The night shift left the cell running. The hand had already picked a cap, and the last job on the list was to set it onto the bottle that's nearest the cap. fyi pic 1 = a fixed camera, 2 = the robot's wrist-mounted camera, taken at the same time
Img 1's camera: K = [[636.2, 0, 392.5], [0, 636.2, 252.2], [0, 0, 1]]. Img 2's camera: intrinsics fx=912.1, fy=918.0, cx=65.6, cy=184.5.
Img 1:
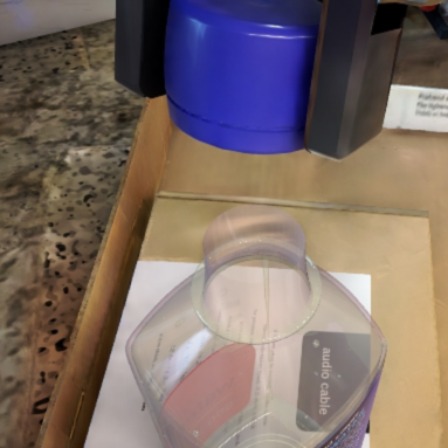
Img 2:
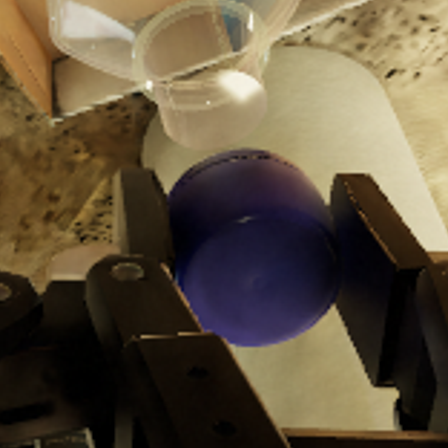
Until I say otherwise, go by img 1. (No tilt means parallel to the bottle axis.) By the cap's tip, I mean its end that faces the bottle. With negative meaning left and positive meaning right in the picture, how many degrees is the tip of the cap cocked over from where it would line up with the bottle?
-6°
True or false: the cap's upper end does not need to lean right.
true
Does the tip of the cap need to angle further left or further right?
Further right
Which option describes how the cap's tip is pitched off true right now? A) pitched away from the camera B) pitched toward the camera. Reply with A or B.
B
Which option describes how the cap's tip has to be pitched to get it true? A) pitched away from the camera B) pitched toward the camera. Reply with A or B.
A
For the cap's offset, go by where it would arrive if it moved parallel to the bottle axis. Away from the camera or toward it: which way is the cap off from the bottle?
away
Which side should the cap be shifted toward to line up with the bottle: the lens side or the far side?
the lens side
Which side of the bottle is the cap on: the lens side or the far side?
the far side
